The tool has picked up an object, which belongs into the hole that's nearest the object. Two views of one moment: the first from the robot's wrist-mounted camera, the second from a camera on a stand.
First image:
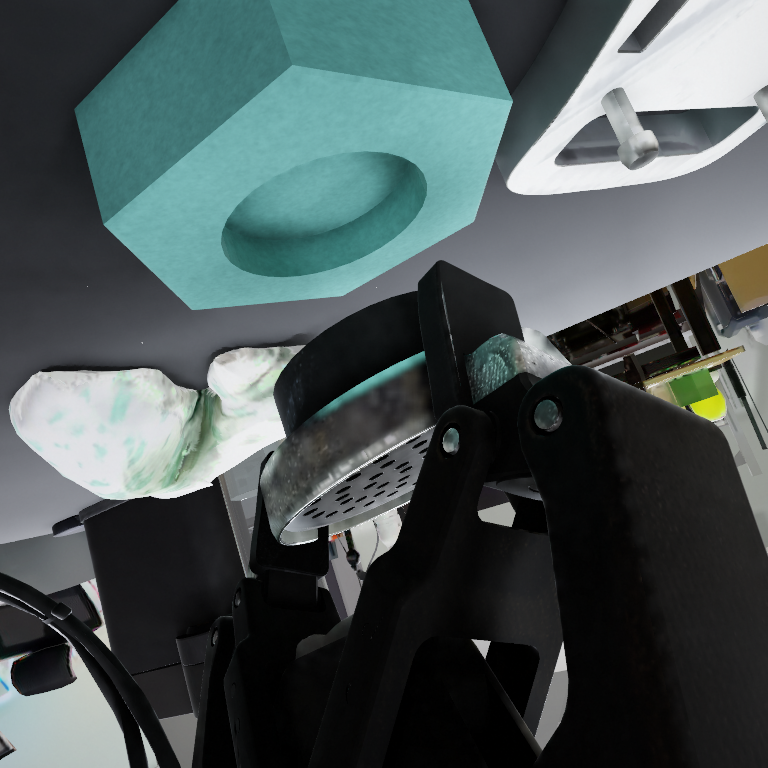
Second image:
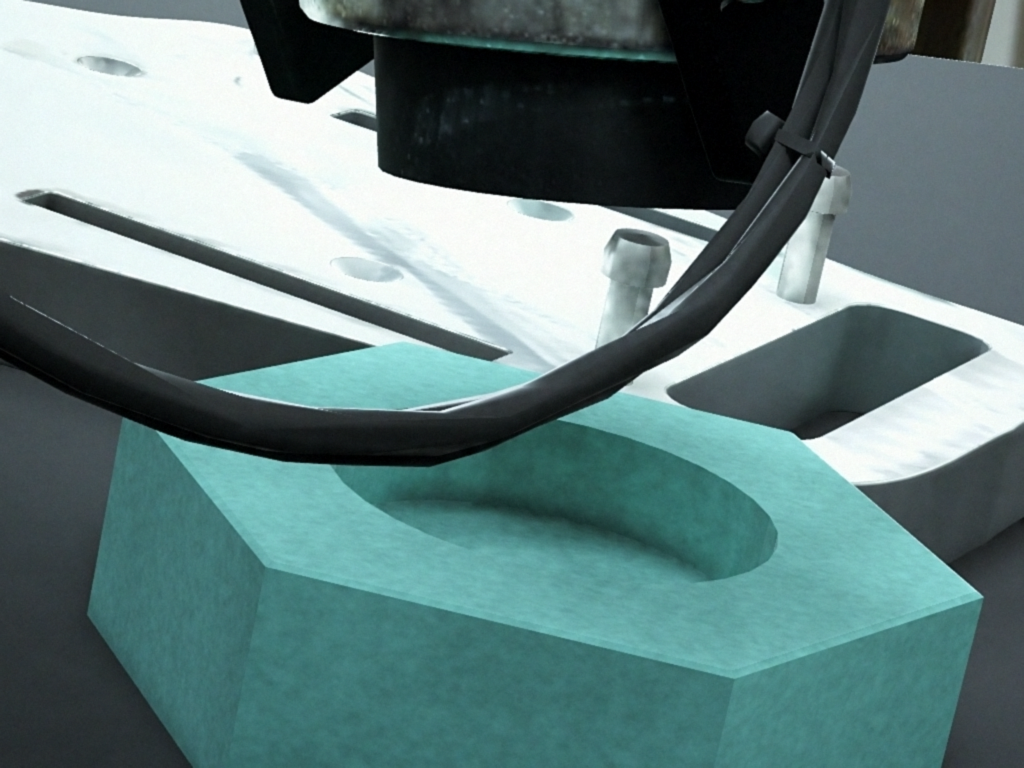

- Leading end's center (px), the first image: [371, 357]
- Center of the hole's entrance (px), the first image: [327, 224]
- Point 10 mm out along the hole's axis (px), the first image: [336, 252]
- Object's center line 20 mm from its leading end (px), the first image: [403, 414]
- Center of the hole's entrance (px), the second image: [552, 491]
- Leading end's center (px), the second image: [595, 183]
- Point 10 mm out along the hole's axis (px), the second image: [566, 426]
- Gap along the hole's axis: 46.4 mm
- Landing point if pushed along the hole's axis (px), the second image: [530, 486]
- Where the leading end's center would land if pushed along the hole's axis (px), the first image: [324, 219]
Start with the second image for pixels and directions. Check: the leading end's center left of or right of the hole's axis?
Left
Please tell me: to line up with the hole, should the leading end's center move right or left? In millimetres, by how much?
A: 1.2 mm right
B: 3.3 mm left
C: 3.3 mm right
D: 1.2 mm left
C
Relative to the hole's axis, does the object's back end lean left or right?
Left
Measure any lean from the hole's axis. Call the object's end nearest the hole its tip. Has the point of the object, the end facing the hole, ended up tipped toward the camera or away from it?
Toward the camera
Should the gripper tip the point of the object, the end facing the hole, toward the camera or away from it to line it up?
Away from it
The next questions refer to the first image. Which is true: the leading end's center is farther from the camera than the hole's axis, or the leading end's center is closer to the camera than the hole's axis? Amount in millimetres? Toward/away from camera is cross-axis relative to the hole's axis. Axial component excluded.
3.3 mm closer
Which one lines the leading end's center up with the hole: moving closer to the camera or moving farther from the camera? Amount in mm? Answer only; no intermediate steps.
3.3 mm farther
